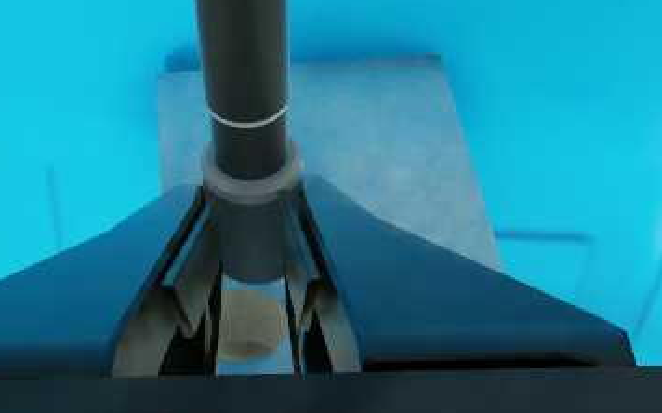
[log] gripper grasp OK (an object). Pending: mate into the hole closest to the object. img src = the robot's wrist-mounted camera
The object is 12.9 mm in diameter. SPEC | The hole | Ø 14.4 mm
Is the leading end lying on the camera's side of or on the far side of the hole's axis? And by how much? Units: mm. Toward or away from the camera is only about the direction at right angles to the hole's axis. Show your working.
Leading end at (257, 251), hole at (241, 324)
Gap along the axis ≈ 18.2 mm
Pushed straight in, it lands at (260, 334)
Its miss has a component of 10.7 px towards the camera
Scale that way ≈ 5.06 px/mm
Offset = 10.7 / 5.06 = 2.1 mm
Final answer: camera's side, 2.1 mm

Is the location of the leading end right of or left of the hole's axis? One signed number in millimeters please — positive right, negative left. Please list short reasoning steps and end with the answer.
Leading end at (257, 251), hole at (241, 324)
Gap along the axis ≈ 18.2 mm
Pushed straight in, it lands at (260, 334)
Its miss has a component of 18.6 px right
Scale that way ≈ 6.59 px/mm
Offset = 18.6 / 6.59 = 2.8 mm
Final answer: 2.8

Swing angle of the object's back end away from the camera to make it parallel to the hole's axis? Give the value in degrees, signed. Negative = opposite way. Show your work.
If it were straight, the object would be seen about 44° from end-on
It's seen about 39° from end-on
Its back end leans 44 - 39 = 5° towards the camera, so its leading end points away from the camera
Final answer: 5
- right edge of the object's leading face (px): (303, 248)
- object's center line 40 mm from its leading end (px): (243, 30)
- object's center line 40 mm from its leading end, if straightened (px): (248, 10)
